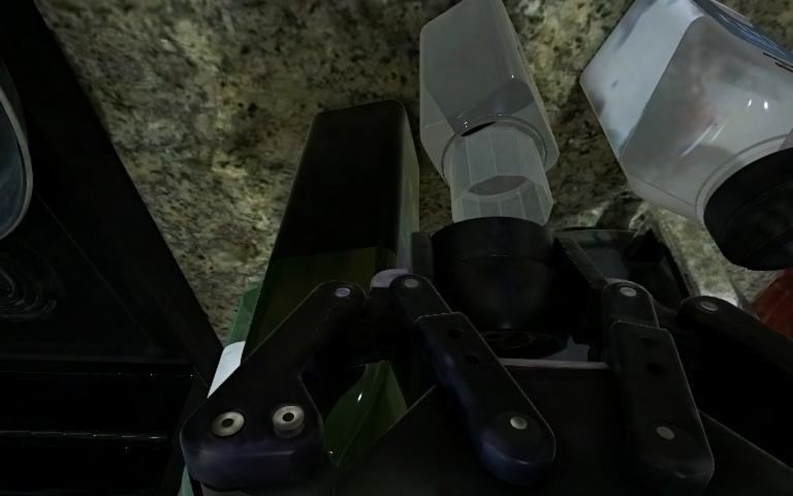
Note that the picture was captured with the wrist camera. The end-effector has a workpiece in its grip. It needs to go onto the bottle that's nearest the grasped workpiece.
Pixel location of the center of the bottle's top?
x=501, y=211

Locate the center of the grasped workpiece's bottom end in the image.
x=487, y=246

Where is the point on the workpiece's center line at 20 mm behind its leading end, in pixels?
x=491, y=296

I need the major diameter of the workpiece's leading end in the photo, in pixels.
127

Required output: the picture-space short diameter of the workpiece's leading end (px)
54

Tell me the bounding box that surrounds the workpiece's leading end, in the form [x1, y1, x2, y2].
[425, 215, 552, 270]

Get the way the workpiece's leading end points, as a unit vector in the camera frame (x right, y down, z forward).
[0.02, -0.90, 0.44]

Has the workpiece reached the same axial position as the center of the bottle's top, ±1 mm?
no

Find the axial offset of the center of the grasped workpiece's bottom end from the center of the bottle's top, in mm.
22.2

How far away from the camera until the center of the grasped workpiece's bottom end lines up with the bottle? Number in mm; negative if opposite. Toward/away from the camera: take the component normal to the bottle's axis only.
+4.2

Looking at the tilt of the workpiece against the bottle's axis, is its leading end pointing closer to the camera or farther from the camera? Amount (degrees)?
16° closer

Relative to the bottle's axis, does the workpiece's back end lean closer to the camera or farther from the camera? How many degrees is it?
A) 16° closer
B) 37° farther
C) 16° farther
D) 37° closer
C

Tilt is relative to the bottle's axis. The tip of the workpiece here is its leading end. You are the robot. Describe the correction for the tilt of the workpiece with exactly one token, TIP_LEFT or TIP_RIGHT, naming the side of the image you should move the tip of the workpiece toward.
TIP_LEFT
